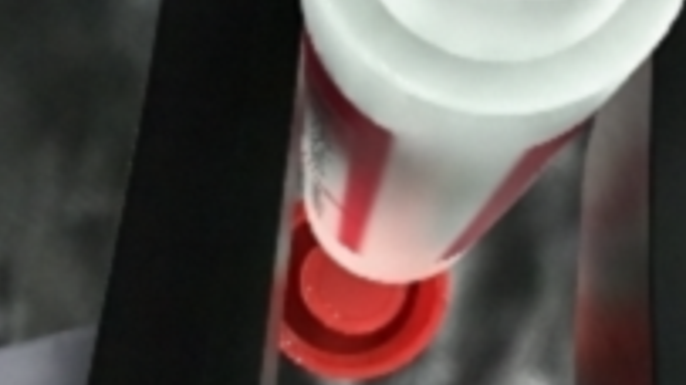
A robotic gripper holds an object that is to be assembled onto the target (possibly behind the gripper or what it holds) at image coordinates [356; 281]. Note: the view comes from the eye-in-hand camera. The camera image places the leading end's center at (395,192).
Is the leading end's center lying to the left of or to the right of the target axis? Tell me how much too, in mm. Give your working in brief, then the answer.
Leading end at (395,192), target at (356,281)
Gap along the axis ≈ 1.3 mm
Pushed straight on, it lands at (394,193)
Its miss has a component of 37.9 px to the right
Scale that way ≈ 10.71 px/mm
Offset = 37.9 / 10.71 = 3.5 mm
So: right, 3.5 mm
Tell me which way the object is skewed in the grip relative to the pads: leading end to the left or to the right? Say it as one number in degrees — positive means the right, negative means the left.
0
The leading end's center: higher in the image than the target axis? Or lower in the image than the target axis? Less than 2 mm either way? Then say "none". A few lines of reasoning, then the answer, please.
Leading end at (395,192), target at (356,281)
Gap along the axis ≈ 1.3 mm
Pushed straight on, it lands at (394,193)
Its miss has a component of 88.9 px toward the top of the picture
Scale that way ≈ 10.76 px/mm
Offset = 88.9 / 10.76 = 8.3 mm
So: higher
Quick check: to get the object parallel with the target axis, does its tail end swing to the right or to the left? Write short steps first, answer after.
Leading end at (395,192)
50 mm back along its center line: (432,96)
If it were straight, that would be at (469,158)
The difference has a component of 36.9 px to the left
At about 15.26 px/mm, that's 36.9 / 15.26 = 2.4 mm
Its tail end leans asin(2.4 / 50) = 3° that way, so its leading end points to the right
So: right
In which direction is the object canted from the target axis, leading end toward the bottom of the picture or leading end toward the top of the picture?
down
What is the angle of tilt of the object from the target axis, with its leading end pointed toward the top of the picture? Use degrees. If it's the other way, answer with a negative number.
-5
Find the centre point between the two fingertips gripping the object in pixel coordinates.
(455,43)
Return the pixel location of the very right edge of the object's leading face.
(486,192)
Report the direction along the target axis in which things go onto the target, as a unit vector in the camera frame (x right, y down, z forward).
[-0.07, 0.07, 0.99]
